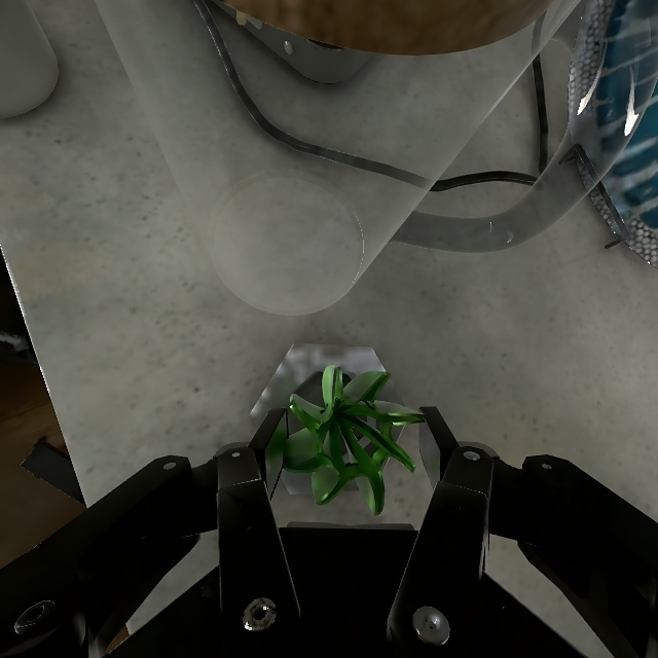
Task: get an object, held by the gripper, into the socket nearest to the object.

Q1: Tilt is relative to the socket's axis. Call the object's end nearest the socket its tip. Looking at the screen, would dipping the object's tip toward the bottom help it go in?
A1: Yes

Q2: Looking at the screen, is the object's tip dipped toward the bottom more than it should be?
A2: No

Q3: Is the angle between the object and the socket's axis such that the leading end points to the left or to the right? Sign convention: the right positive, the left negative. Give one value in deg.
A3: 0.9

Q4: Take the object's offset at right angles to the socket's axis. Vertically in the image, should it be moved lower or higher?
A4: Lower

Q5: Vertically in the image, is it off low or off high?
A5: High
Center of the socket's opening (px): (333, 415)
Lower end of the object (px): (334, 413)
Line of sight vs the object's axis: 15.9°
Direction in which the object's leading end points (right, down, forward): [-0.16, 0.04, 0.99]
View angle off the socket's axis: 11.5°
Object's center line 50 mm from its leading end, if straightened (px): (359, 420)
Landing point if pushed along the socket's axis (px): (333, 413)
